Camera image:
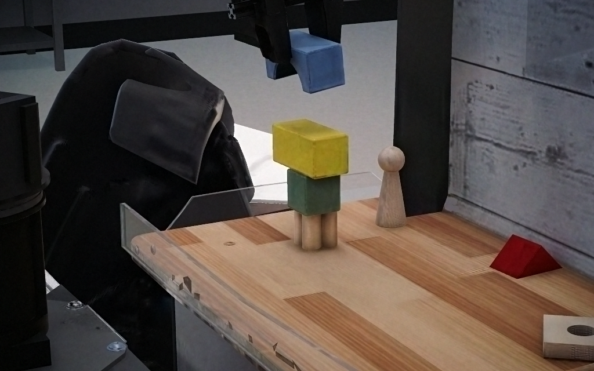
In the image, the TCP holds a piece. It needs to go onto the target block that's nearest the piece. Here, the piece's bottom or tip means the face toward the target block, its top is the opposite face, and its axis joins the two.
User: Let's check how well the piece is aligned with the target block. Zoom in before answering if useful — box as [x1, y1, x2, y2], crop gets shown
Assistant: [220, 20, 390, 190]
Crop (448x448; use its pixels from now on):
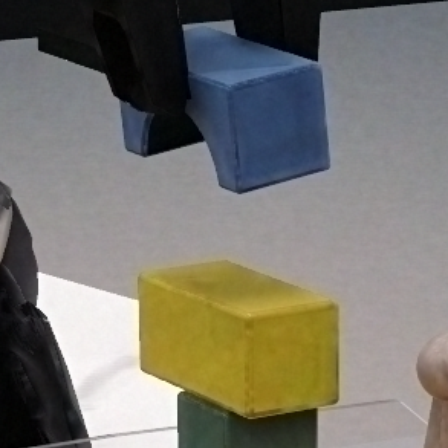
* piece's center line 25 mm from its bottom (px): [216, 70]
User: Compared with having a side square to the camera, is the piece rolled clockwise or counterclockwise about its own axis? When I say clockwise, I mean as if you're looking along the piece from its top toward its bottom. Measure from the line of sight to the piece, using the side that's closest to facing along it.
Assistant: counterclockwise
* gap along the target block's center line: 33 mm
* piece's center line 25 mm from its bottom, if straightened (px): [225, 68]
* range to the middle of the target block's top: 90.0 cm
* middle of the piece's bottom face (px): [226, 160]
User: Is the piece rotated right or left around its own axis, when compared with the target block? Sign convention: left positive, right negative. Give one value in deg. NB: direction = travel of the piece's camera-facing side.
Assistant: -1.2
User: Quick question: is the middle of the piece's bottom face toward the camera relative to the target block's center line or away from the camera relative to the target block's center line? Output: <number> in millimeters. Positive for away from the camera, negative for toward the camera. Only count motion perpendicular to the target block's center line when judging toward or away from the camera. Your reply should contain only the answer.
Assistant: 7
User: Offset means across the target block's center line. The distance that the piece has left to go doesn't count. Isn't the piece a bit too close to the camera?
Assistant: No
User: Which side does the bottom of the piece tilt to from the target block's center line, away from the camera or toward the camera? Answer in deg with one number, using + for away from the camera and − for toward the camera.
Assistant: 5.6
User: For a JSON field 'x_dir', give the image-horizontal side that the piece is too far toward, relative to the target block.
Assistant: left
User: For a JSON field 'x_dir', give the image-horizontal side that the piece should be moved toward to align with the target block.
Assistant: right
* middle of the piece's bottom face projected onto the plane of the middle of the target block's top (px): [227, 279]
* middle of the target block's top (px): [236, 285]
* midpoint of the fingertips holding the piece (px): [220, 94]
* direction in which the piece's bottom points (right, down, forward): [0.10, 0.93, 0.36]
